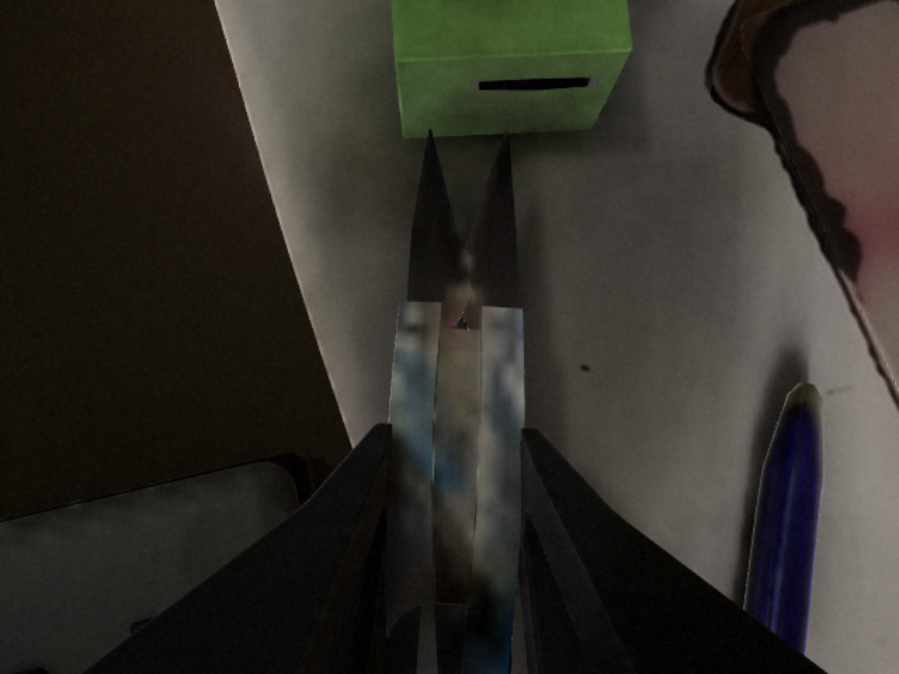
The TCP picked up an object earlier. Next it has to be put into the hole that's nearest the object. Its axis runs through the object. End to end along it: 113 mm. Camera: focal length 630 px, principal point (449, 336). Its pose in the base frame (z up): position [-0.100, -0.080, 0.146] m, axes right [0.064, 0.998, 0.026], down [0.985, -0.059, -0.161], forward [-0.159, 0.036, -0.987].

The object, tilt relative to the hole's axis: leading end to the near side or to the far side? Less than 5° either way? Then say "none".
Far side
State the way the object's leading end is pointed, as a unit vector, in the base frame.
[-0.99, 0.10, -0.12]
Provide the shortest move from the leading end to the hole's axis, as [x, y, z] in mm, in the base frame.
[0.0, 14.6, 0.6]
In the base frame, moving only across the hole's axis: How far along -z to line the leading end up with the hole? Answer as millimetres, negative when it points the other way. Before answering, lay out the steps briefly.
Move right ≈ 14.5 mm, along [0.00, 0.99, 0.15]
Move to the far side ≈ 1.6 mm, along [0.00, 0.15, -0.99]
z: 14.5 × 0.15 + 1.6 × -0.99 = 0.6 mm
Answer: -0.6
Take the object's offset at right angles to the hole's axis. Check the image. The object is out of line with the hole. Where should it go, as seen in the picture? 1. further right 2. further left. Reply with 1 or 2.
1
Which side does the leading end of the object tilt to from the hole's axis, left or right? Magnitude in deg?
Right, 5°
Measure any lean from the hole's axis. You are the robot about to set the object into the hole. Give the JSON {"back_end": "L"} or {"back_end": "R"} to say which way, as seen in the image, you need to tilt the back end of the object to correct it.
{"back_end": "R"}
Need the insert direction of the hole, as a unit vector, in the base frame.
[-1.00, 0.00, 0.00]
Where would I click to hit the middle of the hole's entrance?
(534, 84)
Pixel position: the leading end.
(468, 128)
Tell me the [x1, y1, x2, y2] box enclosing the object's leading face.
[428, 124, 508, 131]
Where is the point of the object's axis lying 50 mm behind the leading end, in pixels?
(461, 356)
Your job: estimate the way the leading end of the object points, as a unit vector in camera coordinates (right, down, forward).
[0.04, -0.96, 0.28]
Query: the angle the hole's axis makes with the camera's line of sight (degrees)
60°
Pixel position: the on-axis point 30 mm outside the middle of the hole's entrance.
(546, 218)
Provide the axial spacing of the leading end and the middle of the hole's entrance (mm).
8.9 mm
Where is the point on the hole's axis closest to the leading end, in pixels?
(537, 123)
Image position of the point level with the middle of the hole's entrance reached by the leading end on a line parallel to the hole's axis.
(466, 89)
